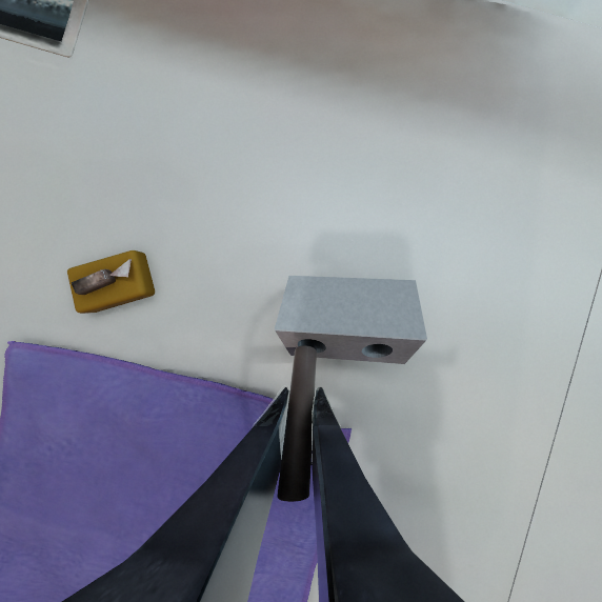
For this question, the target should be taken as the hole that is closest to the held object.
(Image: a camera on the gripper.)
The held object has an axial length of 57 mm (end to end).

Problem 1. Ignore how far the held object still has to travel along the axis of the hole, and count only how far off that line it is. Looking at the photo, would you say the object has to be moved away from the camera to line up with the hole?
No
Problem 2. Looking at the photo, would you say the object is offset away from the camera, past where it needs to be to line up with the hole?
Yes
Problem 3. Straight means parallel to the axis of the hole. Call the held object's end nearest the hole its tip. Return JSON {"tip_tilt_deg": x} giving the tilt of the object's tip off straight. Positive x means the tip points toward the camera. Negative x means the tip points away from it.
{"tip_tilt_deg": -2.9}
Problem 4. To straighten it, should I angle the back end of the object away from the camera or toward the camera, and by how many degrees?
Away from the camera, 2.9 degrees
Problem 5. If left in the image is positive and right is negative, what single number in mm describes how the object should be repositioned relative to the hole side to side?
-2.8 mm
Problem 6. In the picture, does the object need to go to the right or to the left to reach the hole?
It needs to go to the right.
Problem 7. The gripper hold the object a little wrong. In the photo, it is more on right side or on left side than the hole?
Left side
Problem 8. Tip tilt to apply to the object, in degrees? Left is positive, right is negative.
-4.5°
